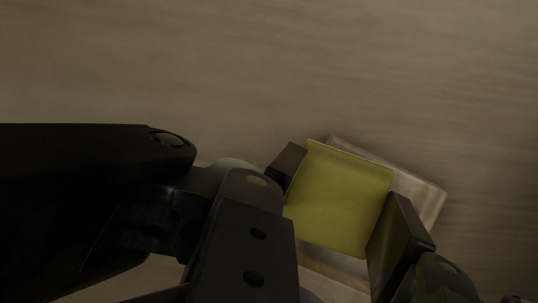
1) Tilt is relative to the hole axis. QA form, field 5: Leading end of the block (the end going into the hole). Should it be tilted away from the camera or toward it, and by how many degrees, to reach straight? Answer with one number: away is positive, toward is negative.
-5°
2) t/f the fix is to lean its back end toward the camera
false
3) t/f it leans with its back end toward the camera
true
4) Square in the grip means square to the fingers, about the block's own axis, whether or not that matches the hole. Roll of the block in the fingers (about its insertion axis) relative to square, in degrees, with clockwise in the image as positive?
-6°
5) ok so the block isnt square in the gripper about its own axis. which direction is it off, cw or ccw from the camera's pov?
ccw
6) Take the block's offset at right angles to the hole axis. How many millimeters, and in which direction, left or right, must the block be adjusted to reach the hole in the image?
3.8 mm, right
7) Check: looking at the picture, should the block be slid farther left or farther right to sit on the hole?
Farther right
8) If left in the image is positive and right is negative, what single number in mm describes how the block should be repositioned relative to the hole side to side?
-3.8 mm
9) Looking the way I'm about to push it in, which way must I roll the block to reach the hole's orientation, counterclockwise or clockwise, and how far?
Clockwise, 6°.
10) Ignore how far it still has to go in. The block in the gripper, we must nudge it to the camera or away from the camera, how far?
Away from the camera, 22.1 mm.
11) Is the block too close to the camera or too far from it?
Too close
